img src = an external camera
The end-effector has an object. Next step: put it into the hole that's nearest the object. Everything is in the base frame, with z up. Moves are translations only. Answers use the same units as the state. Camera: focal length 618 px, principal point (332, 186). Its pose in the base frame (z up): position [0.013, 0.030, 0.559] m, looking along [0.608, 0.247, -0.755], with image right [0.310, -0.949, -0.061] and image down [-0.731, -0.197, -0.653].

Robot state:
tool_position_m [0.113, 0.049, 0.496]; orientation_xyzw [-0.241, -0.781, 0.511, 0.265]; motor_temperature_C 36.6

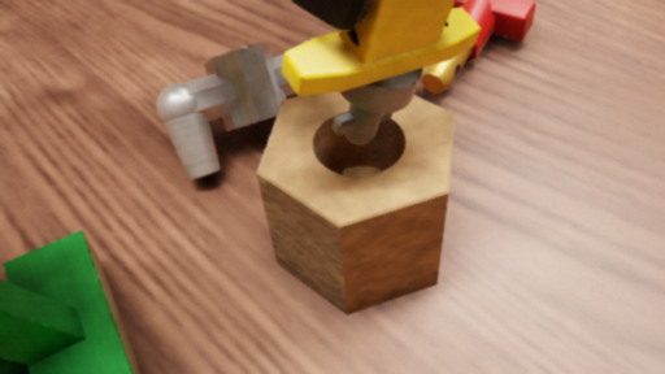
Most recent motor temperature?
36.6 C
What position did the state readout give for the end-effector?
[0.113, 0.049, 0.496]
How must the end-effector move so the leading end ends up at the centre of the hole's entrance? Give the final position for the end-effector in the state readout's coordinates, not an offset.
[0.115, 0.049, 0.493]
